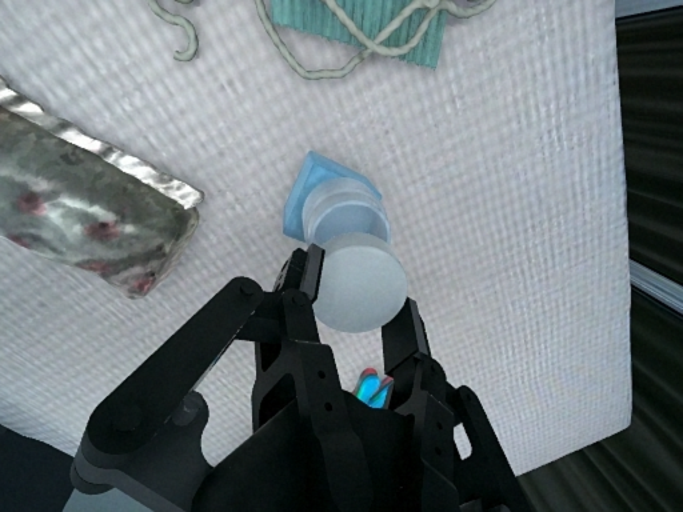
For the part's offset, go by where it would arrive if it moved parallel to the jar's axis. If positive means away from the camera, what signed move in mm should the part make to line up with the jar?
-15.1 mm
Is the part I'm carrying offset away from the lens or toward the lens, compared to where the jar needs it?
It's offset away from the lens.
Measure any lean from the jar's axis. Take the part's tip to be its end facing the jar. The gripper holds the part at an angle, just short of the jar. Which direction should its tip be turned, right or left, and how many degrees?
Left, 3 degrees
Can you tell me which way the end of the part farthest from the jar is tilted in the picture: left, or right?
Left
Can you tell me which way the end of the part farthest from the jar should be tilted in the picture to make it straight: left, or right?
Right
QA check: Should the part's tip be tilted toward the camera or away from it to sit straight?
The tip should be tilted 3° toward the camera.
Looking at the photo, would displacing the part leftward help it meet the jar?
No
